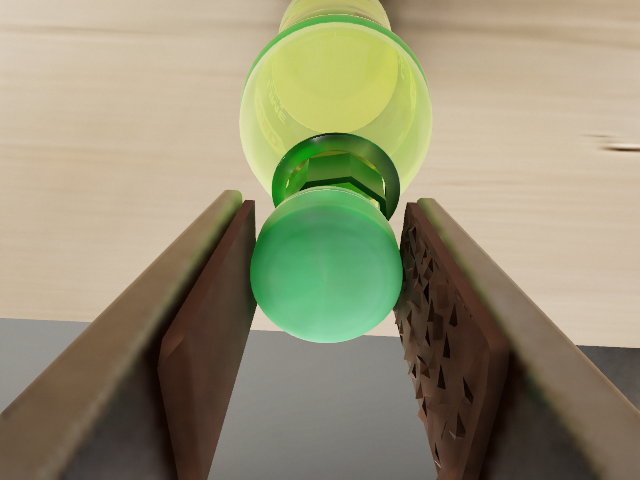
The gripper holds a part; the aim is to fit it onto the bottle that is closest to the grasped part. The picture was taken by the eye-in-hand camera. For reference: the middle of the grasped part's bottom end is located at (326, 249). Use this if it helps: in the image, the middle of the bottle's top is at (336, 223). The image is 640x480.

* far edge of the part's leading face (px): (326, 306)
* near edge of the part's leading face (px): (326, 185)
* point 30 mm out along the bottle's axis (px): (336, 323)
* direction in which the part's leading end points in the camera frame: [0.03, -0.39, 0.92]
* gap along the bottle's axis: 0.0053 m
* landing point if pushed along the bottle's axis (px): (327, 235)
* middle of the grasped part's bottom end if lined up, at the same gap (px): (336, 237)
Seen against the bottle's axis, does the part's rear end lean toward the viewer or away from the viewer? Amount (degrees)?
13.0° toward
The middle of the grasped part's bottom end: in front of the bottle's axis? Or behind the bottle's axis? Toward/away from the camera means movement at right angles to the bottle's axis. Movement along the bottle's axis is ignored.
behind
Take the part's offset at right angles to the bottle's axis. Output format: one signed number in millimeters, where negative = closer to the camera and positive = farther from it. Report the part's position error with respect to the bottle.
3.3
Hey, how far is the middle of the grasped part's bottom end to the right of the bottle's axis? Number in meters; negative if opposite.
-0.0020
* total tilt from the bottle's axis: 13.0°
